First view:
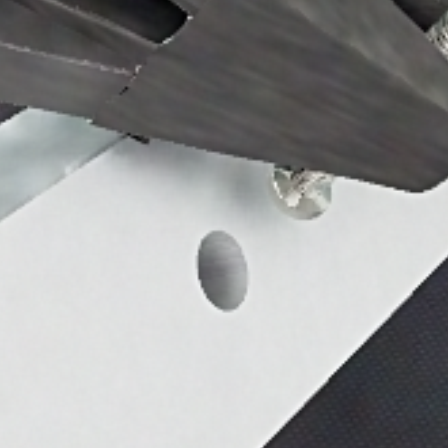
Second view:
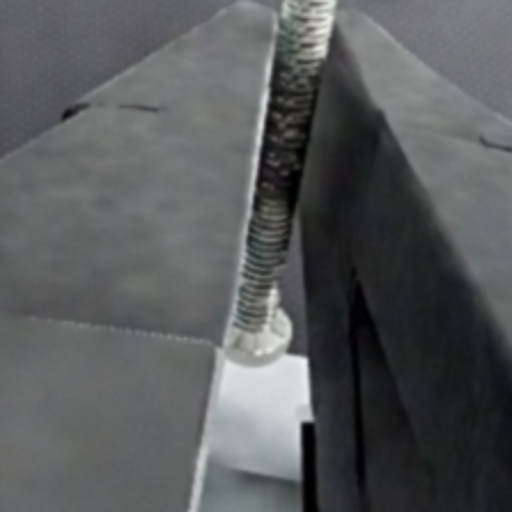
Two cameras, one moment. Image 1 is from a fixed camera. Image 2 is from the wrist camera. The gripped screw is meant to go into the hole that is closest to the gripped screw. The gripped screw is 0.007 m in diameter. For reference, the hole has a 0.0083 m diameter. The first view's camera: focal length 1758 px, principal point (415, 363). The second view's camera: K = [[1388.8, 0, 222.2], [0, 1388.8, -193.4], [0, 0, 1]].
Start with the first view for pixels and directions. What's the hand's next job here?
Swing the gripped screw's tail end 21.4 degrees toward the bottom of the picture and 16.0 degrees to the far side, pivoting on its leading end. Move the gripped screw 6.0 mm toward the bottom of the picture and 6.7 mm to the near side. Then guide it straight in.
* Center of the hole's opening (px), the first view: (223, 270)
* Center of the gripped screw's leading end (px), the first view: (290, 196)
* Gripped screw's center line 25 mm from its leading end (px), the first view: (424, 64)
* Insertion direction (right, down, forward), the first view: [-0.84, 0.12, 0.53]
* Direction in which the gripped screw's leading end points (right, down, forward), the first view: [-0.55, 0.42, 0.73]
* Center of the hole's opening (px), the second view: (340, 419)
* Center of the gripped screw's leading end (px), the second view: (245, 348)
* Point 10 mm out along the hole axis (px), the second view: (353, 298)
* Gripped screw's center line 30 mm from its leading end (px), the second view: (303, 35)
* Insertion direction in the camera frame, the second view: [-0.12, 0.99, -0.12]
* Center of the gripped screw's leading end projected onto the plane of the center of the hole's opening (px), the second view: (238, 413)
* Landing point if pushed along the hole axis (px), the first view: (249, 205)
